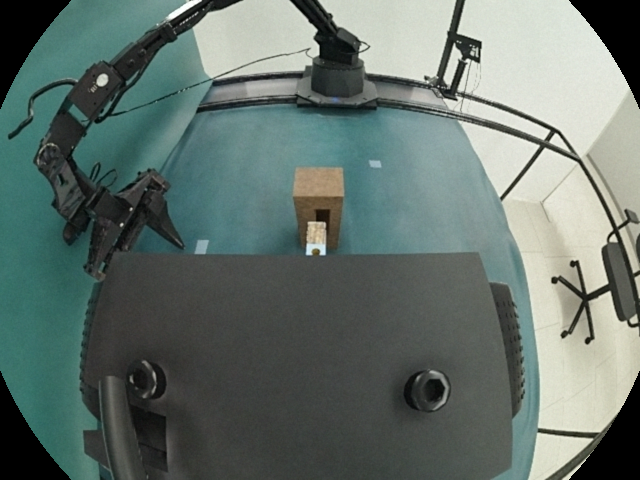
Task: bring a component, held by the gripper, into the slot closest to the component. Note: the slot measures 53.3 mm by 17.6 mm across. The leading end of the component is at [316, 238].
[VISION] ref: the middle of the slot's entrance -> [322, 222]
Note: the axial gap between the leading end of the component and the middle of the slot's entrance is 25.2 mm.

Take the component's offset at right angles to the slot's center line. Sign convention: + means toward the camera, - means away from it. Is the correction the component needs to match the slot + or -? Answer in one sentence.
The correction is -.
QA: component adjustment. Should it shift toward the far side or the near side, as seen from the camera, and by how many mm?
Far side, 8 mm
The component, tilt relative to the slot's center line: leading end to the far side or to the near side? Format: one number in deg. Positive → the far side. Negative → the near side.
+9
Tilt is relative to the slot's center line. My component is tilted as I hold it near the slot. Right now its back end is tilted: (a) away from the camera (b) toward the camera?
b
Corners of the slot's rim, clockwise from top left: [313, 209], [330, 209], [329, 234], [315, 234]
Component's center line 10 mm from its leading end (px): [316, 246]
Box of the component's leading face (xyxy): [308, 222, 325, 252]
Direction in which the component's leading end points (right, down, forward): [0.02, -0.80, 0.60]
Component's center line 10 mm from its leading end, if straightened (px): [316, 247]
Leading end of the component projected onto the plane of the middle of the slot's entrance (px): [317, 218]
